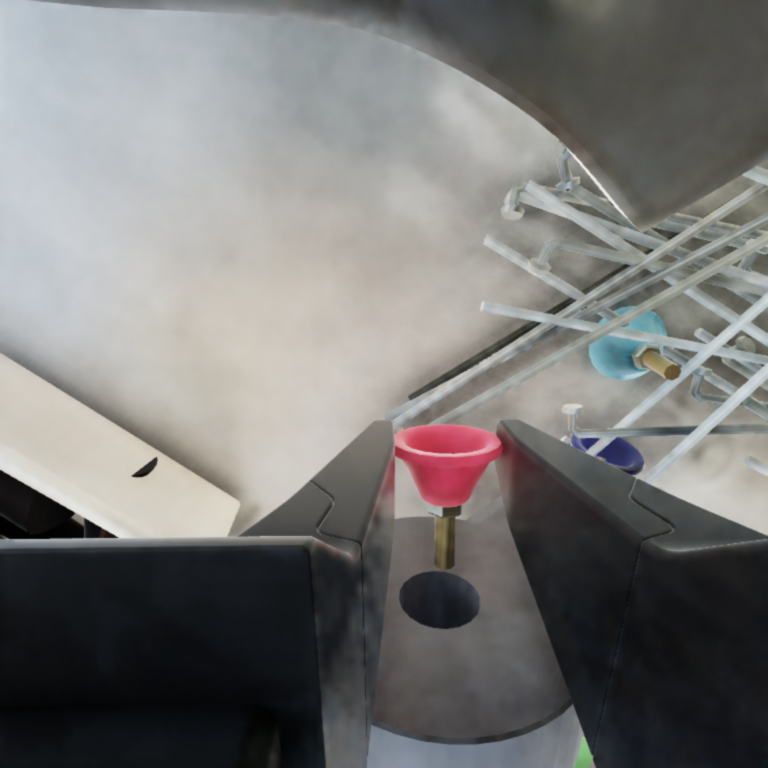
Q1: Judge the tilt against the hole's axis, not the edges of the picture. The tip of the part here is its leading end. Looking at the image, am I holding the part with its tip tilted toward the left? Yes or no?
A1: No
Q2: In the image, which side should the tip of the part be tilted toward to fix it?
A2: Left
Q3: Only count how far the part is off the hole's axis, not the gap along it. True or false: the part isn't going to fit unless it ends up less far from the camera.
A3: True
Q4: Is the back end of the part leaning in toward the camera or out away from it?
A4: away
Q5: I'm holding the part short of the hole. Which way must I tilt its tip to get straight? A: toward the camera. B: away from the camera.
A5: B
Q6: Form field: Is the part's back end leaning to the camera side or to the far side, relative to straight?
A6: The back end leans 7° to the far side.
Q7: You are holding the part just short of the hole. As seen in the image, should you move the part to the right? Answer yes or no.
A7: No
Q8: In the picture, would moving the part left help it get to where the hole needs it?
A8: Yes
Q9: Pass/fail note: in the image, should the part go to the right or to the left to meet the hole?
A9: To the left
